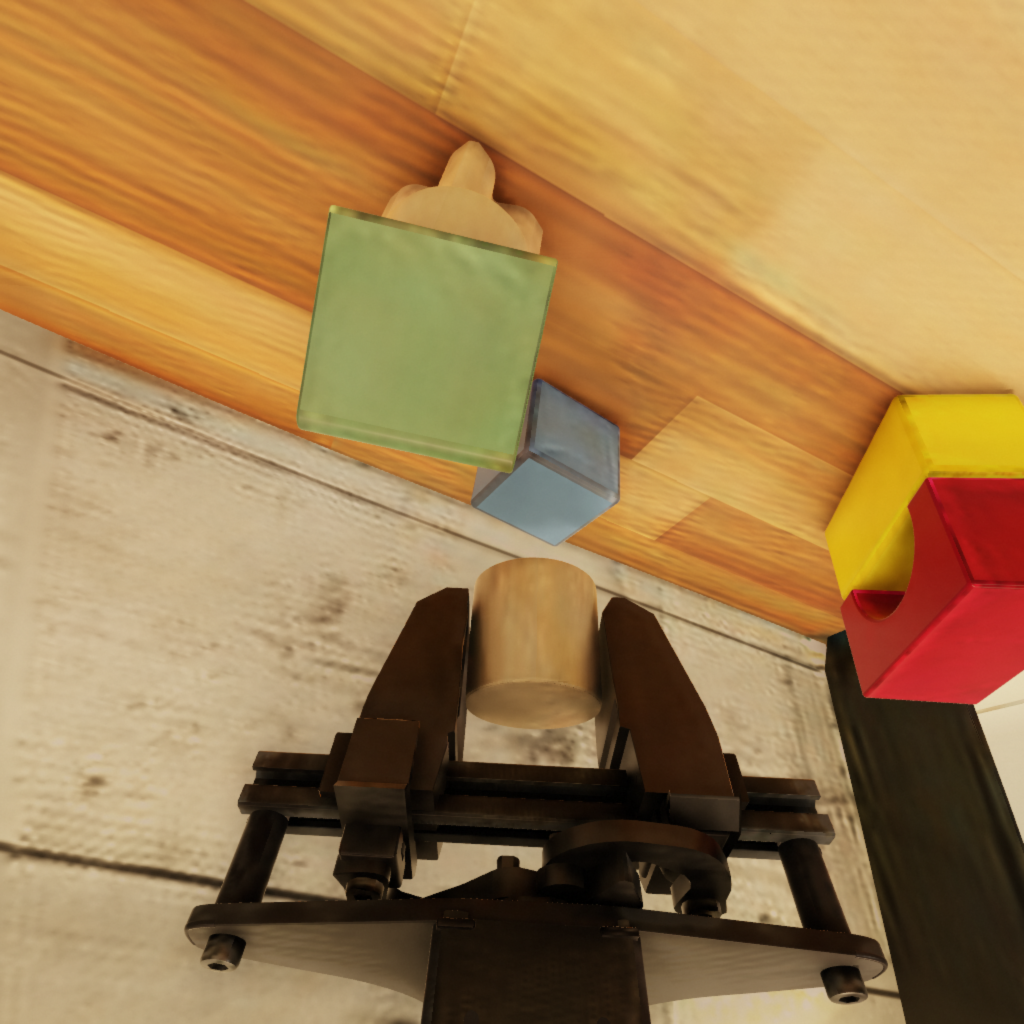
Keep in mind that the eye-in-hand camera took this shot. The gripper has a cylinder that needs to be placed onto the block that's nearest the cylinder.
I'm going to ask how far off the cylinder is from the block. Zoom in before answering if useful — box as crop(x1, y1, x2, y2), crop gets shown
crop(380, 370, 730, 720)
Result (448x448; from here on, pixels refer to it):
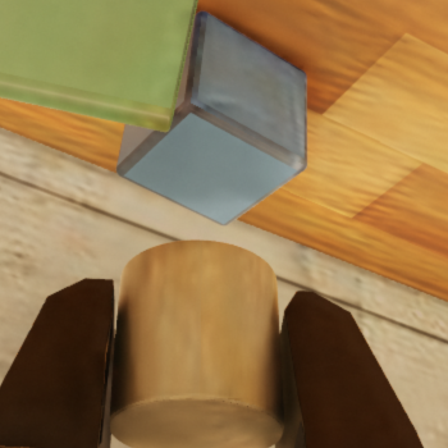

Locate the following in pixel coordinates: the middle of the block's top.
(208, 172)

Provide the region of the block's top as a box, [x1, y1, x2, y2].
[113, 103, 309, 229]

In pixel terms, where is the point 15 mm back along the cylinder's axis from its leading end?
(197, 355)

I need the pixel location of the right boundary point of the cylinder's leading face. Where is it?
(276, 284)

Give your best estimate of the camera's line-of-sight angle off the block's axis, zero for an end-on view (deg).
51

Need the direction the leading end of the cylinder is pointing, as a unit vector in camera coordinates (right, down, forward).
[0.04, -0.79, 0.61]

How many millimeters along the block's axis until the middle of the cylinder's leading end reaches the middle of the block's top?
26 mm

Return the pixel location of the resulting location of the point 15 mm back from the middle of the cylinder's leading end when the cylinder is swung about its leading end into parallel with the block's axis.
(191, 354)

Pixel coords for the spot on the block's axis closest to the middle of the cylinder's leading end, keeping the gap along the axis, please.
(198, 279)

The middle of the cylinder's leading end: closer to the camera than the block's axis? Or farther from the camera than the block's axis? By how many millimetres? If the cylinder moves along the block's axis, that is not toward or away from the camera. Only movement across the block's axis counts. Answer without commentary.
1 mm farther

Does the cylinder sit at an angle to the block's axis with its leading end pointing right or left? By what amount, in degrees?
4 deg left

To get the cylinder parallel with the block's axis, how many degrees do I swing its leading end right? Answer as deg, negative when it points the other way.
4

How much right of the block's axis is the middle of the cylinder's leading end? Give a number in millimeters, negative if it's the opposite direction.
0
